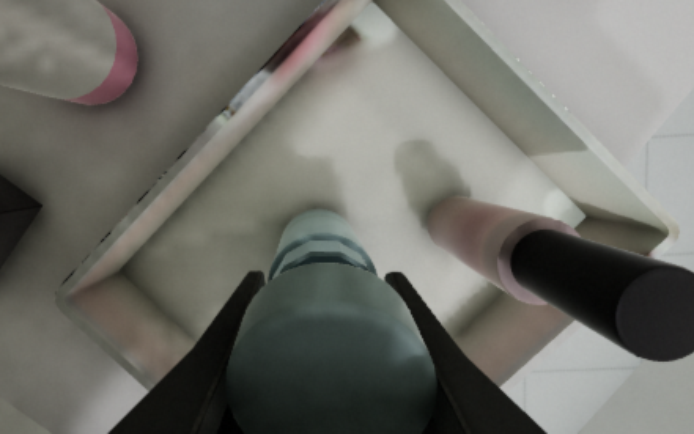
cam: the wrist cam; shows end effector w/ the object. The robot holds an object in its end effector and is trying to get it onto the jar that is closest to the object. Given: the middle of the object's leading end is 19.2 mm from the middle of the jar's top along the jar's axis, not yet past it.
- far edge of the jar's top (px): (330, 362)
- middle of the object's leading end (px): (326, 336)
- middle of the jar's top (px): (324, 307)
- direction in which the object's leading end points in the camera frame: [0.04, -0.25, 0.97]
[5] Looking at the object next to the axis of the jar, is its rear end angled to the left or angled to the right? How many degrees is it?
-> left, 2°
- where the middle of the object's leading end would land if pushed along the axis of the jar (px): (323, 300)
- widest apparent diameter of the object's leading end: 171 px
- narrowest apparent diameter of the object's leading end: 143 px
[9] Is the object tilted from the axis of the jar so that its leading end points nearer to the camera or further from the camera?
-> nearer
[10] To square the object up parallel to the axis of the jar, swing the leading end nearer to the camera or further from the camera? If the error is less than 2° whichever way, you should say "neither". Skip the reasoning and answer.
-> further
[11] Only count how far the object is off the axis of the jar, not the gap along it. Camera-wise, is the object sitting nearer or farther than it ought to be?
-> nearer
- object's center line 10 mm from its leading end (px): (328, 371)
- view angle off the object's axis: 41°
